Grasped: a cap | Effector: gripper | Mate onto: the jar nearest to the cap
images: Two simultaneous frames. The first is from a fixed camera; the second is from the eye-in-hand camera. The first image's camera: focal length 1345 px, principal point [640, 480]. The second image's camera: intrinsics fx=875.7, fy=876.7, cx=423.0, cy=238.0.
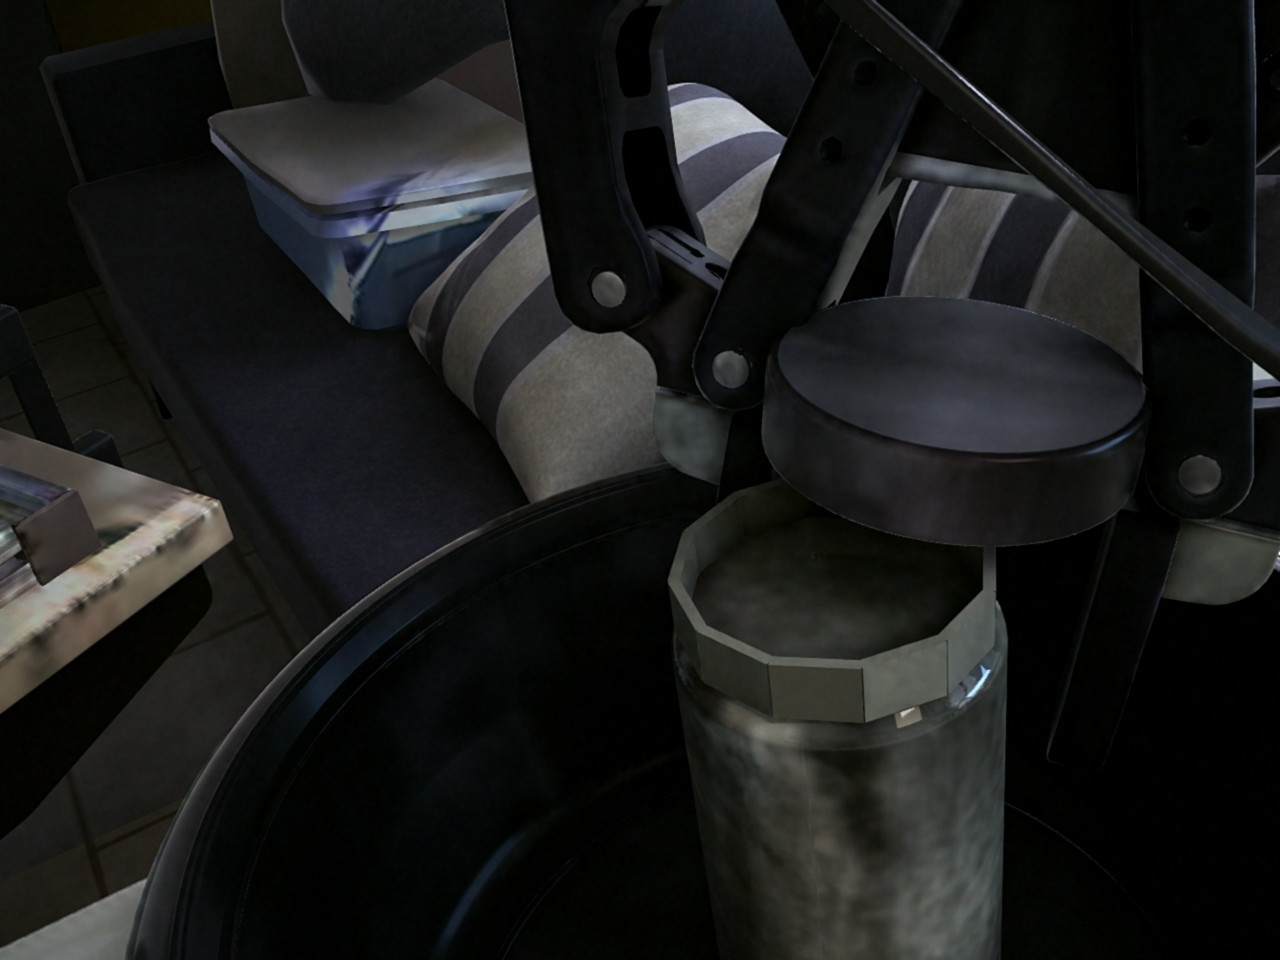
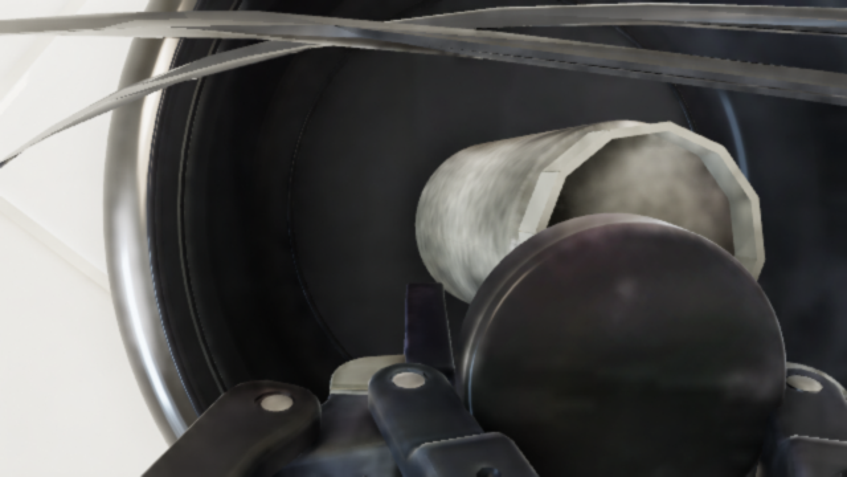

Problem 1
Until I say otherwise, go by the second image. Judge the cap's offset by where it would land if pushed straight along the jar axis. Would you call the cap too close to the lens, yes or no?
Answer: Yes

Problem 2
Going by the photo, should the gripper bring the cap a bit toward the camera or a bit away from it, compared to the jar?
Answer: A bit away from the camera, 5.0 mm.

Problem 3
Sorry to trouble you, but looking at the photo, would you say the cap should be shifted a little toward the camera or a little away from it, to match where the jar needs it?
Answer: away

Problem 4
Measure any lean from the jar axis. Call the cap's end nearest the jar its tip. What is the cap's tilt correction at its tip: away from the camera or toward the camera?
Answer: The tip needs 5° toward the camera.

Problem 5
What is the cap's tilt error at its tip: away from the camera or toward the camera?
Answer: The tip is off by 5° away from the camera.

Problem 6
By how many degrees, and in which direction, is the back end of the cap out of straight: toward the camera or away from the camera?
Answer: 5°, toward the camera

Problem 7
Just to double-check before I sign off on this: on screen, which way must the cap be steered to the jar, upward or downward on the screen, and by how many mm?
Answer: Upward, 18.8 mm

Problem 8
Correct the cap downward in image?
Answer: No

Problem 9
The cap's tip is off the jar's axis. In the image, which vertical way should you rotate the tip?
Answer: Down
